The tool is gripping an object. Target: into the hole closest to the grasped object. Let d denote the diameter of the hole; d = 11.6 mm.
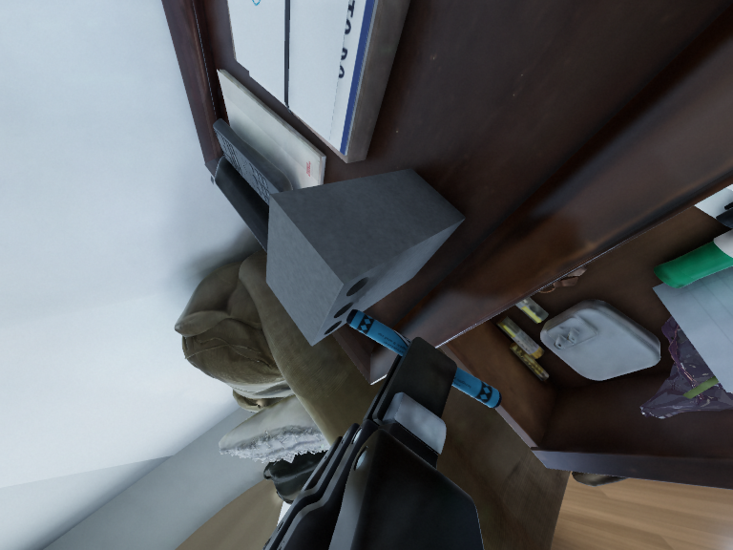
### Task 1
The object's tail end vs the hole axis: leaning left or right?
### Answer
Right
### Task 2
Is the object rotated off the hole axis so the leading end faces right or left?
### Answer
Left
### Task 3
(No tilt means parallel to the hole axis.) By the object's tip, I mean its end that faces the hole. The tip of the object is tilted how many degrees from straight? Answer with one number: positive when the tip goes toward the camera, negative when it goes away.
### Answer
+8°
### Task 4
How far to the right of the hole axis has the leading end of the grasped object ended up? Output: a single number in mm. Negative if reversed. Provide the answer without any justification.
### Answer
0
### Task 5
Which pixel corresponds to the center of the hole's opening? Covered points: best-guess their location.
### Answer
[343, 310]
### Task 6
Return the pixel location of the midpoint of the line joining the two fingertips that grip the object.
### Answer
[428, 356]
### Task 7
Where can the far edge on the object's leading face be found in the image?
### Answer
[348, 315]
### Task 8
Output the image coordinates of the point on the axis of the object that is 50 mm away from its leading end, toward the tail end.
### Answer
[443, 369]
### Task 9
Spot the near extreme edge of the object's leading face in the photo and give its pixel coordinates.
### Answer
[348, 313]
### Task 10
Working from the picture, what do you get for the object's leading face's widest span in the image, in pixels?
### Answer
16 px
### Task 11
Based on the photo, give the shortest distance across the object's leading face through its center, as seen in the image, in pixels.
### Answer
1 px
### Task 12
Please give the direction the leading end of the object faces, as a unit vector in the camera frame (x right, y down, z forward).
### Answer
[-0.87, -0.49, 0.06]
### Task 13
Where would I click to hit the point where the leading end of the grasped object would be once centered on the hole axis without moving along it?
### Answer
[347, 314]
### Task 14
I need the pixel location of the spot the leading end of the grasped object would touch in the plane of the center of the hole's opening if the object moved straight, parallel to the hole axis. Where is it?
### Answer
[345, 310]
